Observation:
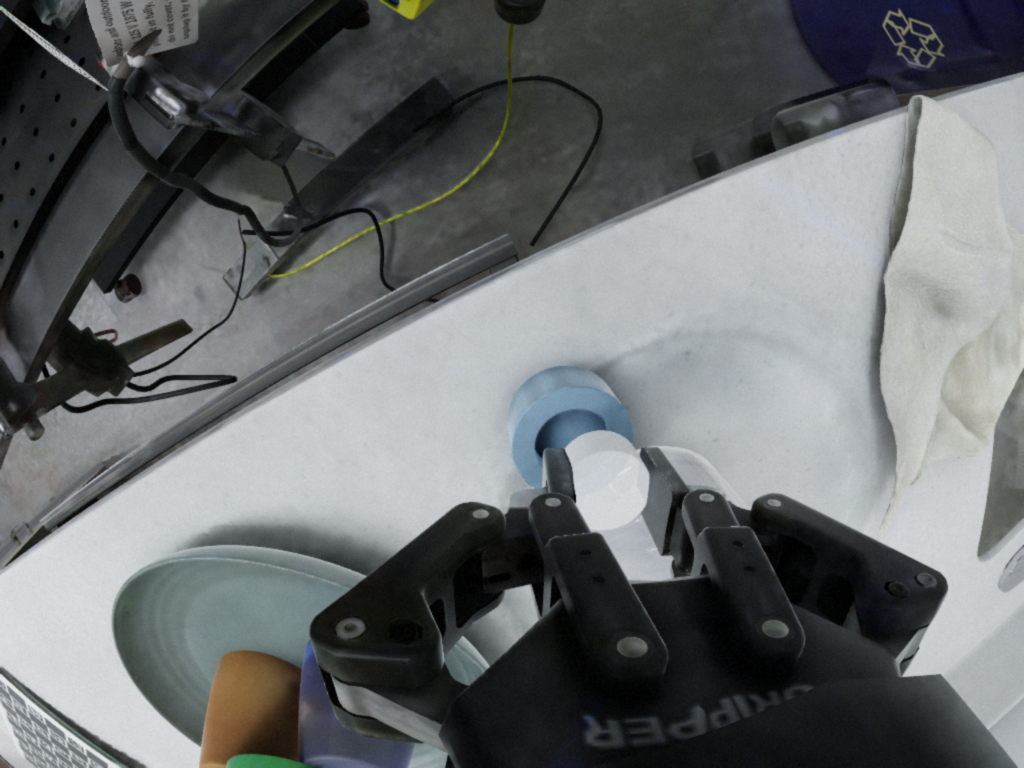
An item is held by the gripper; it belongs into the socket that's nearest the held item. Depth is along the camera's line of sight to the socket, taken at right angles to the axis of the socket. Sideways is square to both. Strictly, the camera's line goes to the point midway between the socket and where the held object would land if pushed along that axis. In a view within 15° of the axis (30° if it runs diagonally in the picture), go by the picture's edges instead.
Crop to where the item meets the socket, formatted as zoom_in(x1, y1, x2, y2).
zoom_in(490, 370, 650, 530)
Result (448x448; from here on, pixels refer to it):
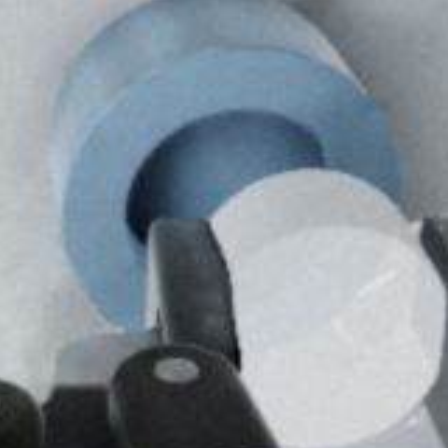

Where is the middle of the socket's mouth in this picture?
(235, 211)

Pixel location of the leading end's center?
(303, 278)

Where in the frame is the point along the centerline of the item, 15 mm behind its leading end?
(324, 332)

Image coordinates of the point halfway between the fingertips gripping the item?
(307, 287)

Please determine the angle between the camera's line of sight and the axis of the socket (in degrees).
29°

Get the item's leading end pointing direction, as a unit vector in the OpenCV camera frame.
[-0.01, -0.26, 0.97]

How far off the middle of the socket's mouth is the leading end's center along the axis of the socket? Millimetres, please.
19 mm

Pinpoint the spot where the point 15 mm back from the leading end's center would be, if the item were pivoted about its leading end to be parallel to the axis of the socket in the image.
(332, 340)

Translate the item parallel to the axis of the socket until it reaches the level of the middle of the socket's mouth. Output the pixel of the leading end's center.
(272, 212)

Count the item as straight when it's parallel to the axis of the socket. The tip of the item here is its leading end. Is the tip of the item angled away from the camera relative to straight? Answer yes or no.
yes

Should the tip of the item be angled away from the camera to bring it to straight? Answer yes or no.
no

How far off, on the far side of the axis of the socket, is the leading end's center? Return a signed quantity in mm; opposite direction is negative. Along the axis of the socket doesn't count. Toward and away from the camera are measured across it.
+3

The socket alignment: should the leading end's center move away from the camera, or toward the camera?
toward

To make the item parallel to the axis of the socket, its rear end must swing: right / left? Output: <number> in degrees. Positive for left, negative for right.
-2
